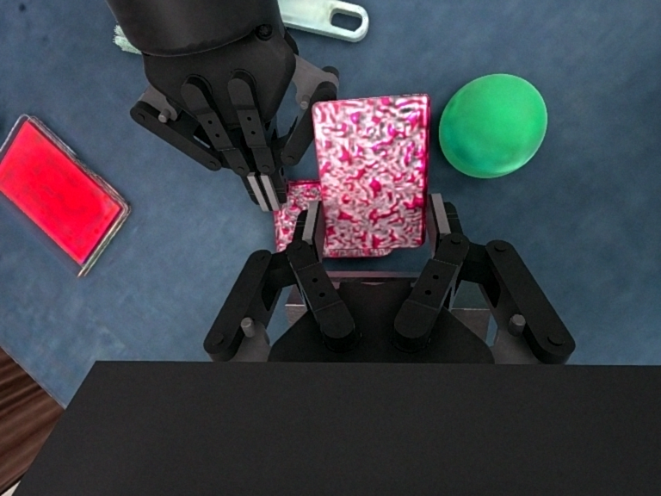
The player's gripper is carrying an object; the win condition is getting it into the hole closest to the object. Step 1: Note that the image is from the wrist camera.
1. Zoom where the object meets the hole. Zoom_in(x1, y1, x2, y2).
zoom_in(240, 10, 560, 330)
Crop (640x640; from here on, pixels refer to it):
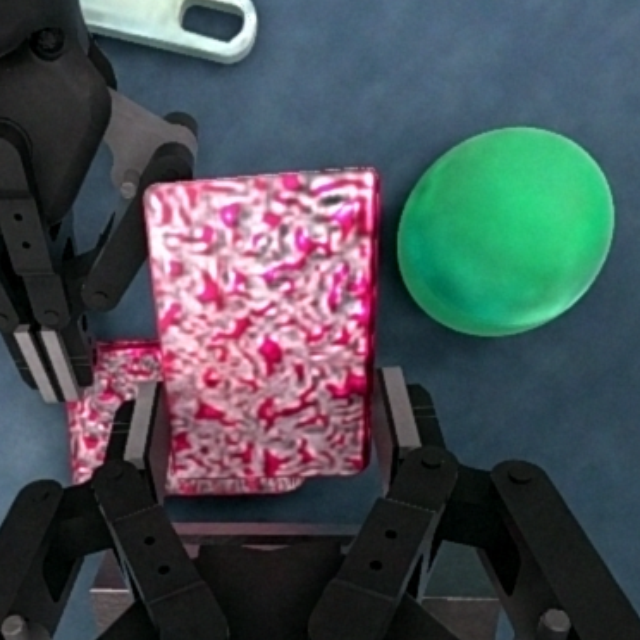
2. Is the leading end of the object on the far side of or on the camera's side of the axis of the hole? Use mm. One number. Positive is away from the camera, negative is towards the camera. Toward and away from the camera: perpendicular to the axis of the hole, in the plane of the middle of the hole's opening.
-1.7
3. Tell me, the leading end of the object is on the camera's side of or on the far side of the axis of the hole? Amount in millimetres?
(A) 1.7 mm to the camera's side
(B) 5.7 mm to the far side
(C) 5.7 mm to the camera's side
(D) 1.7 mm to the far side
A
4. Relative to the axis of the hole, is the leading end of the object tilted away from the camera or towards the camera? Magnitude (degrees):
0°
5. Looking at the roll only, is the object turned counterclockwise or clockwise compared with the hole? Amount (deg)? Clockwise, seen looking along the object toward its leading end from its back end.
2° counterclockwise
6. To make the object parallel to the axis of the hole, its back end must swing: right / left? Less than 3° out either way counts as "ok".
ok
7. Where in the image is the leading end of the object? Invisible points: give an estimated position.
(271, 476)
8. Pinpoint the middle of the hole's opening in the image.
(260, 539)
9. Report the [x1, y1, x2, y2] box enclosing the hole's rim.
[168, 533, 355, 546]
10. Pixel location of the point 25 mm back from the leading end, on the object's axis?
(268, 404)
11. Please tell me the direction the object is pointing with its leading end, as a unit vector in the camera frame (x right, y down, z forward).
[0.10, 0.86, 0.50]
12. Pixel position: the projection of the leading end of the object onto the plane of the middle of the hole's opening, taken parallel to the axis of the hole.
(273, 542)
